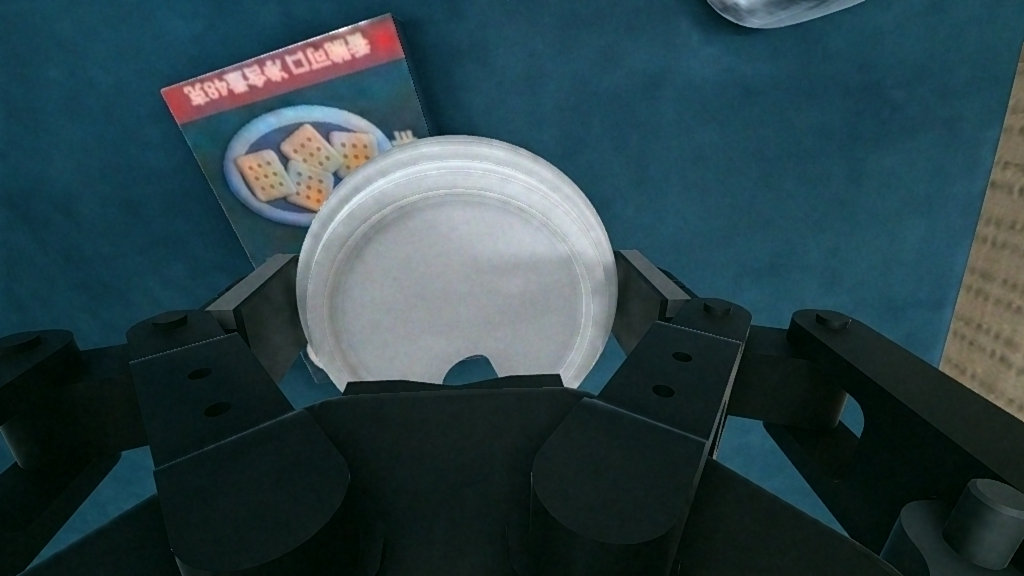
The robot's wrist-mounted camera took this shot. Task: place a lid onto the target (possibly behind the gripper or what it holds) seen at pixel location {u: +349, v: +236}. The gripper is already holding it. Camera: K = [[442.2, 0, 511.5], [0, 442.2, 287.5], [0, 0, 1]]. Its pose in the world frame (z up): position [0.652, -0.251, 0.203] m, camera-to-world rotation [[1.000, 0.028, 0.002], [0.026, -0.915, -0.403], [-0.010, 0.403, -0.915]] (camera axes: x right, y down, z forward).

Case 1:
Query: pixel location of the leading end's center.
(463, 298)
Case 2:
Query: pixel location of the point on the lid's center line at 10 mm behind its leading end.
(462, 314)
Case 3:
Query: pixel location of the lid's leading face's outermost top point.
(455, 135)
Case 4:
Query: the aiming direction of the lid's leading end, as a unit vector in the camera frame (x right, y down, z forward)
[-0.09, -0.38, 0.92]
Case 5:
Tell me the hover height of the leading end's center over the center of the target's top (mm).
76.4 mm
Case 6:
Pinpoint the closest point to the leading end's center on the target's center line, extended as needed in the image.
(253, 319)
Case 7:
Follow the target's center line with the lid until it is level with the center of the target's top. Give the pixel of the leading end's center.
(482, 222)
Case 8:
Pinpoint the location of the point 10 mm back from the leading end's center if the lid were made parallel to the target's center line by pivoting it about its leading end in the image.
(458, 315)
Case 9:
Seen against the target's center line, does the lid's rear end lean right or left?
Right
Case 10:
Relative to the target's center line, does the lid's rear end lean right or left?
Right
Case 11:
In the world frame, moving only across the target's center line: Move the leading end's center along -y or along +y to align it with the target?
-y
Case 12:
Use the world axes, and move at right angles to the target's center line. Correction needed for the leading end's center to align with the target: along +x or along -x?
-x
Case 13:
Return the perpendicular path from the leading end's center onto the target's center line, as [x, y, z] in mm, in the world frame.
[-57.8, -8.2, 0.0]
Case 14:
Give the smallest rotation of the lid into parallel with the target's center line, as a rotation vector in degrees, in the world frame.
[2, -6, 0]
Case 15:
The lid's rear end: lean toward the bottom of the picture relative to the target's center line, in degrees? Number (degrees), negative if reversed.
-1.3
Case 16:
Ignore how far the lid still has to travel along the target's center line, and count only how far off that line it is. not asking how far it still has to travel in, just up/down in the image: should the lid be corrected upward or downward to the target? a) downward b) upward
a
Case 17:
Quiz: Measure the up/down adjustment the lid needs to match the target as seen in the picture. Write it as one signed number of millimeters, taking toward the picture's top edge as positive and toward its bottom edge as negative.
-6.7 mm
